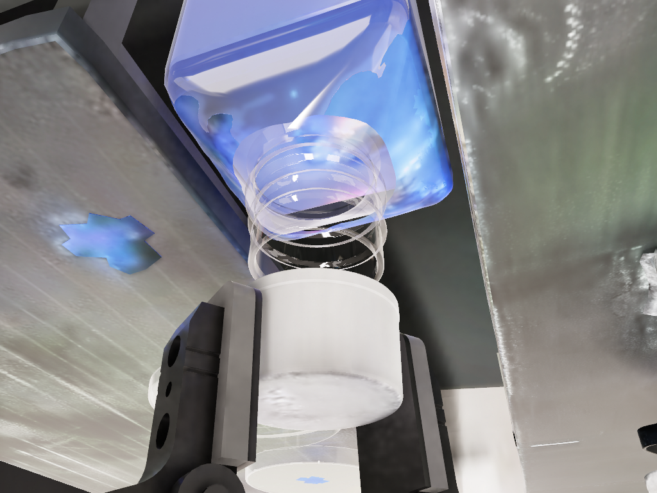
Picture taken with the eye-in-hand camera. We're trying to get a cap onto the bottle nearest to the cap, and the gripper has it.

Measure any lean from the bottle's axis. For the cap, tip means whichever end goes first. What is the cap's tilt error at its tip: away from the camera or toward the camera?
The tip is off by 2° toward the camera.
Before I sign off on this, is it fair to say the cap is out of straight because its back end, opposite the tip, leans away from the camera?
Yes
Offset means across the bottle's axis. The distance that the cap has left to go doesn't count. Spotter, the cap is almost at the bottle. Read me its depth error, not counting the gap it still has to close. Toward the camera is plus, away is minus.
-6 mm
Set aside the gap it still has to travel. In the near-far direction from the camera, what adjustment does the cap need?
Move it nearer the camera.
